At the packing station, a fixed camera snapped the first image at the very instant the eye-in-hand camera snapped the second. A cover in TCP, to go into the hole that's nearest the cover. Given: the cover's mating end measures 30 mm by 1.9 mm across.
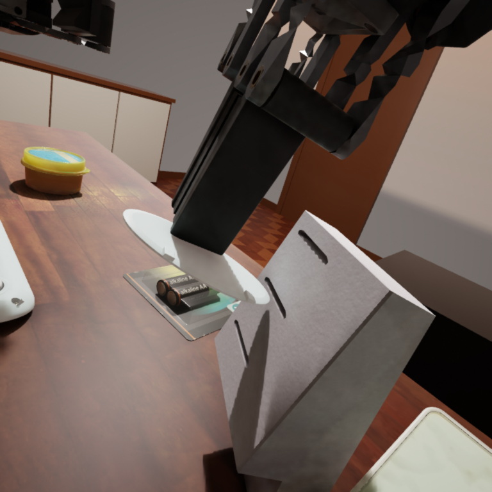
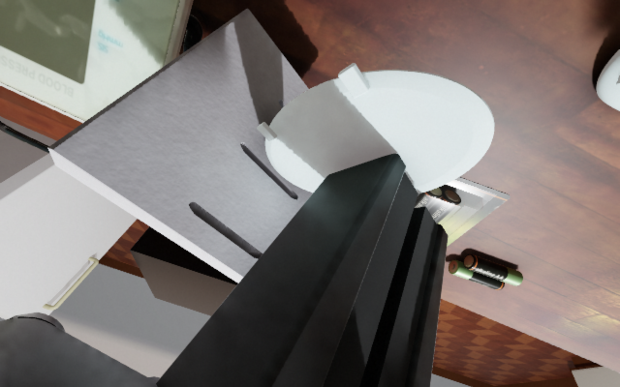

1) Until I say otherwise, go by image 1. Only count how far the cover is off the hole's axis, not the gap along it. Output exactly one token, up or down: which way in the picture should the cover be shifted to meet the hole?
up
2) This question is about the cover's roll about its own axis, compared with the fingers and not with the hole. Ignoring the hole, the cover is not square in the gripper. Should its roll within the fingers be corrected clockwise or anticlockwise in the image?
Clockwise
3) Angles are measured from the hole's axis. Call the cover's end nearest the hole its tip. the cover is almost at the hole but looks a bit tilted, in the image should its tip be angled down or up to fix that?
its tip should be angled up.
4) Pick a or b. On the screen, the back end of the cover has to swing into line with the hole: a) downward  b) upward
a
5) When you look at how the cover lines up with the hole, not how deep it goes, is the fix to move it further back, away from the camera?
No
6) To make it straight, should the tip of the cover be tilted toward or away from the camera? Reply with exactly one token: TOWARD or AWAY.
TOWARD
